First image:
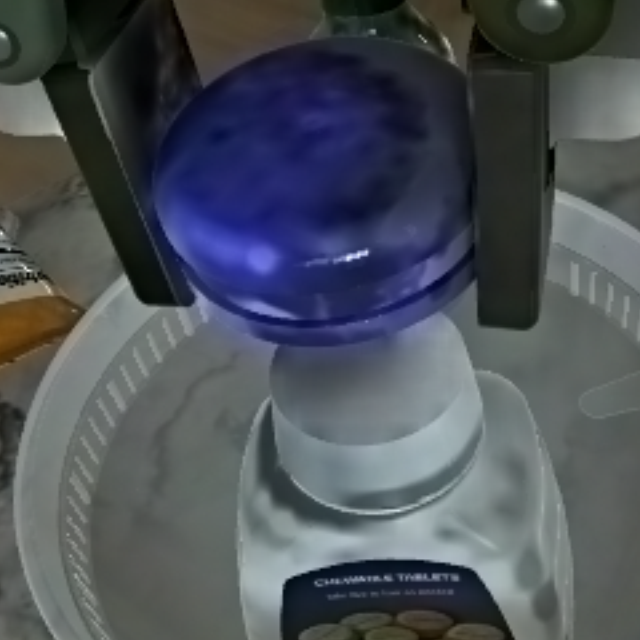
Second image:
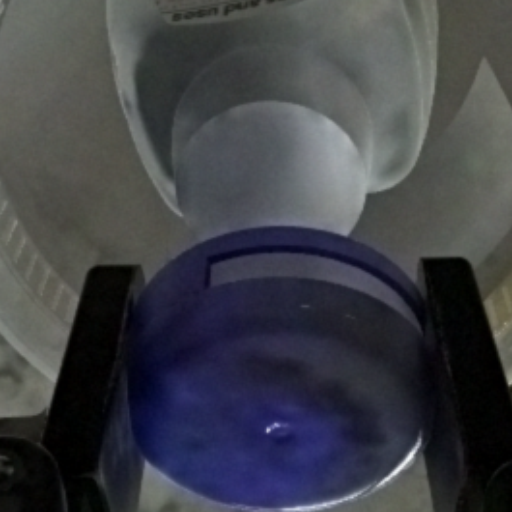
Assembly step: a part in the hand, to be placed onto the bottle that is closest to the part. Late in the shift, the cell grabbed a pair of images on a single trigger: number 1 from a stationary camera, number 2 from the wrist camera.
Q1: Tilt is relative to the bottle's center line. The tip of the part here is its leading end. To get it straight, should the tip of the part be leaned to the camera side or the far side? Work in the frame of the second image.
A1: Lean it 5.7° to the far side.
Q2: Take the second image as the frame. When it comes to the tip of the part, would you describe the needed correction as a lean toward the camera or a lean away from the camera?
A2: Away
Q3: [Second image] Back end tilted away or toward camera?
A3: away
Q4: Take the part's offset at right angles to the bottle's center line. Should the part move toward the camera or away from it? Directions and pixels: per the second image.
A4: toward
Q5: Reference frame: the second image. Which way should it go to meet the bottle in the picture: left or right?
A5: Left
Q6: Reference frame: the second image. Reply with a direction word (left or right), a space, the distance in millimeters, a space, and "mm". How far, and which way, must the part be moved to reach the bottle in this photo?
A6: left 2.0 mm
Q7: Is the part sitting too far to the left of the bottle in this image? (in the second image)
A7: No
